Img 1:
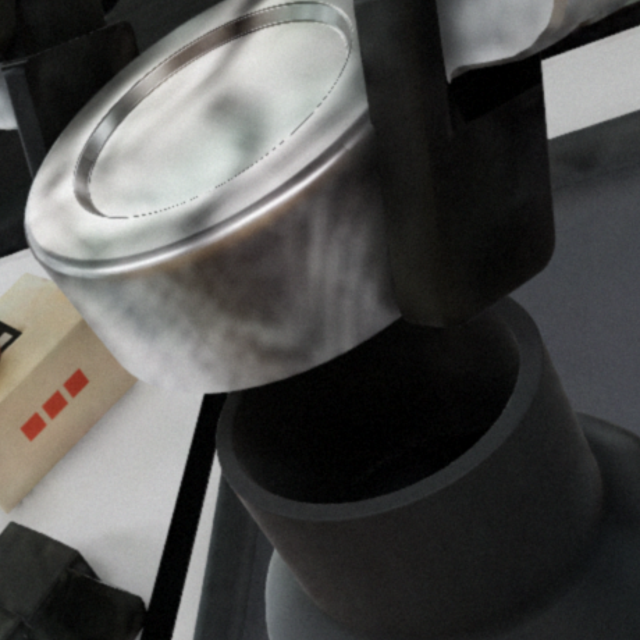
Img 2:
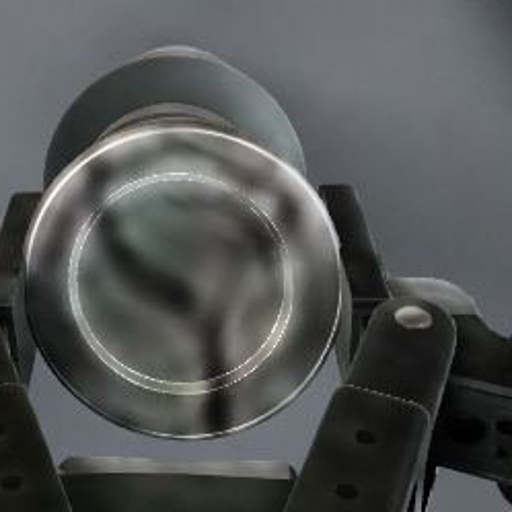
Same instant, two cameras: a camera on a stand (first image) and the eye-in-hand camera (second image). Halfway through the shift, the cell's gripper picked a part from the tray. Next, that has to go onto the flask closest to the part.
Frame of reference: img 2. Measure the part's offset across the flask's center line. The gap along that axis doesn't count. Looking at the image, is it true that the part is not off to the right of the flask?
No
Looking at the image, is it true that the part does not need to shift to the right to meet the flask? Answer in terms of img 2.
Yes
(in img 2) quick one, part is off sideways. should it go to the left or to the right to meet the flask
to the left
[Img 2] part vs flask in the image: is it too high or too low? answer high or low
low
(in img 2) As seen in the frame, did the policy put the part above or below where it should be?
Below
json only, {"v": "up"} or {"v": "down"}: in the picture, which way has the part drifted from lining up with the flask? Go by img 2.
{"v": "down"}
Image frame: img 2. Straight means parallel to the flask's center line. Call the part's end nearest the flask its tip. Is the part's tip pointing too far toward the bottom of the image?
Yes
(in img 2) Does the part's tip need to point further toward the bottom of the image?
No
